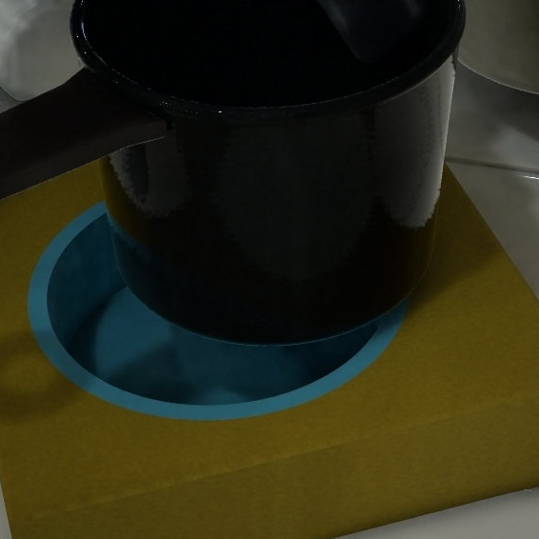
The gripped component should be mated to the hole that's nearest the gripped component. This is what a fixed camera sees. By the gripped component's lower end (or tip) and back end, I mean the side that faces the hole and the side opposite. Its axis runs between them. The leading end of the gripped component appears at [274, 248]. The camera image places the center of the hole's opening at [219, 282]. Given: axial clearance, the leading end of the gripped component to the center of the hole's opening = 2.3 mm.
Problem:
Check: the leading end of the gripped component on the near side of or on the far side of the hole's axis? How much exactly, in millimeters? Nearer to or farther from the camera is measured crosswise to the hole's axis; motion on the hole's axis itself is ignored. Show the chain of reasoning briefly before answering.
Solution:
Lower end at [274, 248], hole at [219, 282]
Gap along the axis ≈ 2.3 mm
Pushed straight in, it lands at [274, 255]
Its miss has a component of 24.1 px to the far side
Scale that way ≈ 2.9 px/mm
Offset = 24.1 / 2.9 = 8.3 mm
So: Far side, 8.3 mm
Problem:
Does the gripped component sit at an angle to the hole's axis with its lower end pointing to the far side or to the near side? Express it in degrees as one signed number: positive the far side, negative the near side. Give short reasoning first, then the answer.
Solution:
If it were straight, the gripped component would be seen about 51° from end-on
It's seen about 51° from end-on
Its back end leans 51 - 51 = 0°
So: 0
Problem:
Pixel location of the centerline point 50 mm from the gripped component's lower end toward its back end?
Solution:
[267, 54]
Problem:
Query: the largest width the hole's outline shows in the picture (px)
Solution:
343 px
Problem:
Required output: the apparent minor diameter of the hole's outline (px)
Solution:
223 px
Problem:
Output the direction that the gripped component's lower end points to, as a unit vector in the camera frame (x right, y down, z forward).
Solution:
[0.02, 0.77, 0.64]
